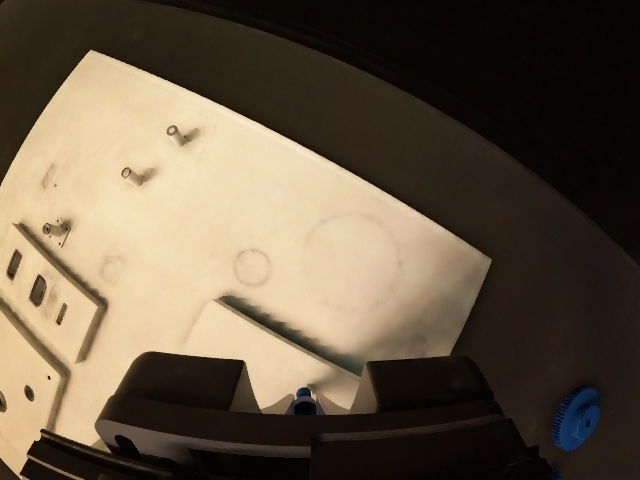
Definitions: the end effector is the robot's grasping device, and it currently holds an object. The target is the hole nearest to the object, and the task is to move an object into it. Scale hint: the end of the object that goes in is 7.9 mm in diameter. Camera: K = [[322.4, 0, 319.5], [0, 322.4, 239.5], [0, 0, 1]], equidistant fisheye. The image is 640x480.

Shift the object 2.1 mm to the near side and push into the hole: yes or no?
No. That move goes the wrong way. Shift the object 2.1 mm to the far side. Then push it straight in.
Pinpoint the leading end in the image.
(303, 393)
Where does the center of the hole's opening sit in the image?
(304, 394)
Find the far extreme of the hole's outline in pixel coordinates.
(304, 401)
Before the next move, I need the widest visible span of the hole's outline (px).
15 px
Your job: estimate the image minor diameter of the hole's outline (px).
14 px
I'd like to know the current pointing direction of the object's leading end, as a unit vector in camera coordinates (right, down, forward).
[-0.08, 0.13, 0.99]
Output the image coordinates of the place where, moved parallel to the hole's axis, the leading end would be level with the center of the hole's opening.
(303, 391)
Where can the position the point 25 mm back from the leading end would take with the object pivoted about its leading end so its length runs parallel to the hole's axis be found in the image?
(305, 409)
